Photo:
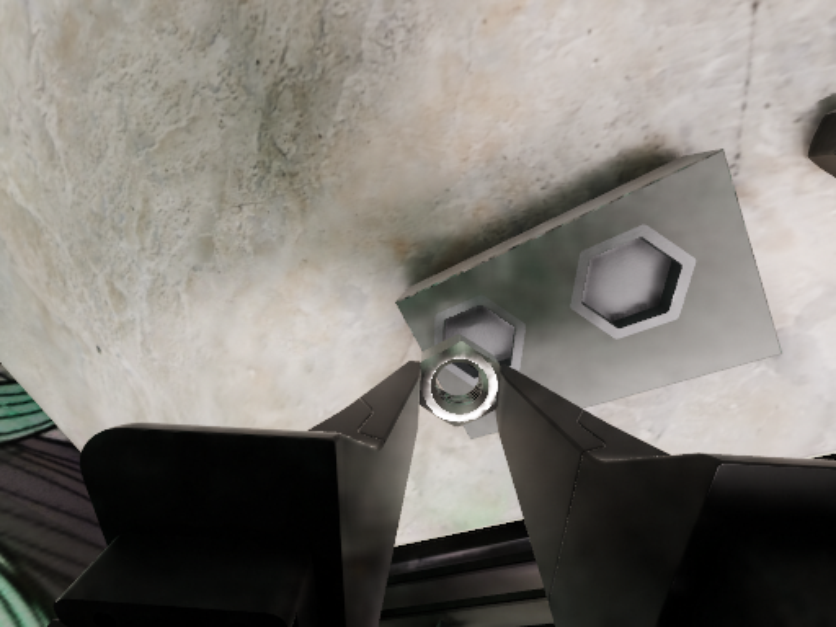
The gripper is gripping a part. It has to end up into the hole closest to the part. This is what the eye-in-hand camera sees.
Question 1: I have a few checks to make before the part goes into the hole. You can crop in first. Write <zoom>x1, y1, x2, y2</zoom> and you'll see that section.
<zoom>360, 220, 570, 430</zoom>
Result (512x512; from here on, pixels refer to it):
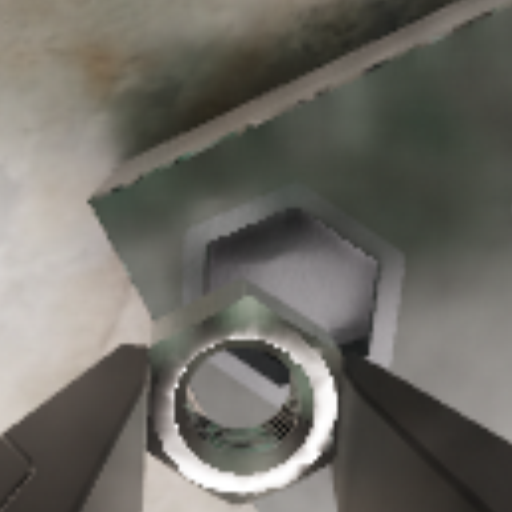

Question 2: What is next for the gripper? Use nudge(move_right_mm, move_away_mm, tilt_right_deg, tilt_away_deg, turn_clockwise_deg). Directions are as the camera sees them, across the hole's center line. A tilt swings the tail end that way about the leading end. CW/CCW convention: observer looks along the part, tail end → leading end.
nudge(5.4, -1.3, -9, 12, 0)

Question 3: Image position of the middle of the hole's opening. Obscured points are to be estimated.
(287, 300)

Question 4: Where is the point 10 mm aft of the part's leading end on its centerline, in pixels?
(242, 399)

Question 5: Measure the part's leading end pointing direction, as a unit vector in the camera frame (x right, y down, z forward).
[0.04, -0.16, 0.99]

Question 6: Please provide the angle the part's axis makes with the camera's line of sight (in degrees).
19

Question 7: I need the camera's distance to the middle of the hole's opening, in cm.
13.4 cm

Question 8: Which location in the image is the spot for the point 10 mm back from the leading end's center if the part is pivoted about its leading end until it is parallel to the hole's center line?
(227, 413)

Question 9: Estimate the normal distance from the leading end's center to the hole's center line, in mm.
5.6
